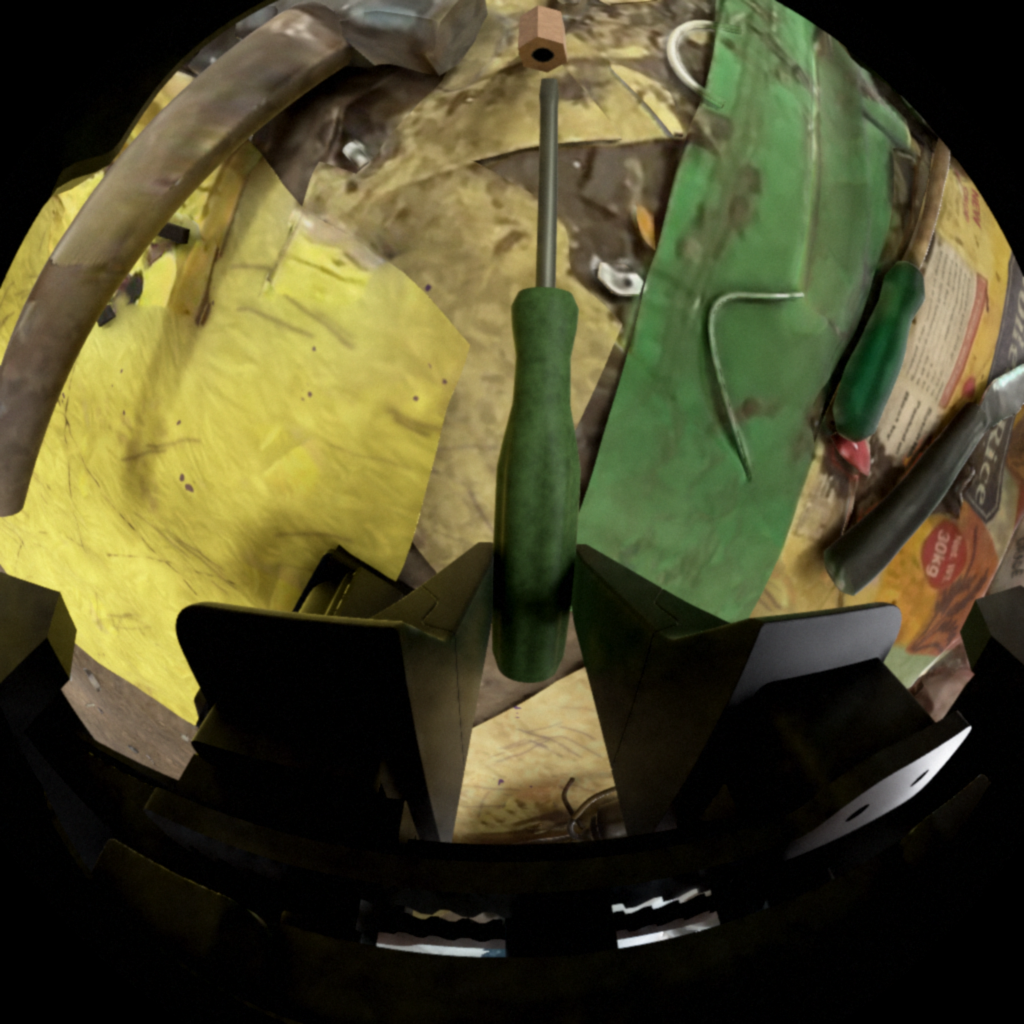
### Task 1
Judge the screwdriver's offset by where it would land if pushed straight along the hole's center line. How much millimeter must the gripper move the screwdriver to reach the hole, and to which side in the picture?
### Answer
1.8 mm to the left
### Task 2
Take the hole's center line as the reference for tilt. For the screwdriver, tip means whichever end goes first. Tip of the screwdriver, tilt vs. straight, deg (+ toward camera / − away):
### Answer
11.0°
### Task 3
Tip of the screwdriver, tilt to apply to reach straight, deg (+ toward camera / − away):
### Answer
-11.0°
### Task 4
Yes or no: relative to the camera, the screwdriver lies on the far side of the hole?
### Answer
No
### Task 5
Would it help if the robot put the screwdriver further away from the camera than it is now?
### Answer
Yes
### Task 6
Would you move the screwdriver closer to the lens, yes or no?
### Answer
No
